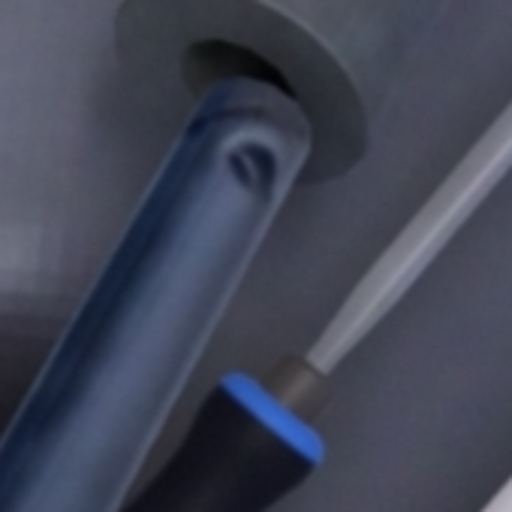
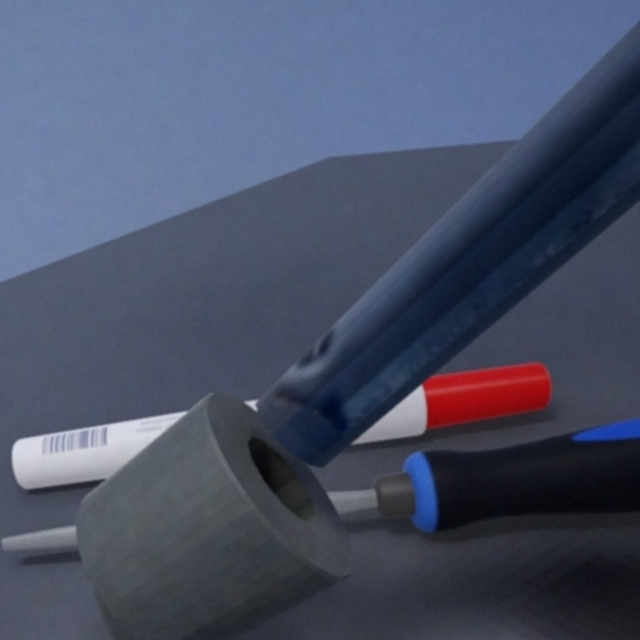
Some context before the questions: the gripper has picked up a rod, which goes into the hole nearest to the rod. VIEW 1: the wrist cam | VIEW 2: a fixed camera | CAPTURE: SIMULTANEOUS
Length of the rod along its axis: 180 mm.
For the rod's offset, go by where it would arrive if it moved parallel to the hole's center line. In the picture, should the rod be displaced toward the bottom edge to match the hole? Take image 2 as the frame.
Yes

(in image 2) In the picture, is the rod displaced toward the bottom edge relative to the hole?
No

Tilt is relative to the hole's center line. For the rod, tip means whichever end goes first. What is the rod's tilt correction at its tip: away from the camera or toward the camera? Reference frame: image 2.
The tip needs 4° toward the camera.

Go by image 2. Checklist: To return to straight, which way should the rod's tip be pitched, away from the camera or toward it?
The tip should be pitched 4° toward the camera.

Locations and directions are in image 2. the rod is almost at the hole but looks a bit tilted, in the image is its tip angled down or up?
its tip is angled down.

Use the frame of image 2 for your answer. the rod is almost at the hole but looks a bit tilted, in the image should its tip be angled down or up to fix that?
its tip should be angled up.
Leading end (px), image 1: (255, 122)
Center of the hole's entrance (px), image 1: (238, 87)
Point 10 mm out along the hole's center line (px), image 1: (200, 147)
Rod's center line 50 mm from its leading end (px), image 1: (80, 434)
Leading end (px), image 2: (290, 432)
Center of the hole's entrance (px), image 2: (282, 478)
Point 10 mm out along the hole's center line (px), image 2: (339, 439)
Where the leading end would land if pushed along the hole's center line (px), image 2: (264, 452)
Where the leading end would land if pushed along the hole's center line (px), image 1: (274, 92)

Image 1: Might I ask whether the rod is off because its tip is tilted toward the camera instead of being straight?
No
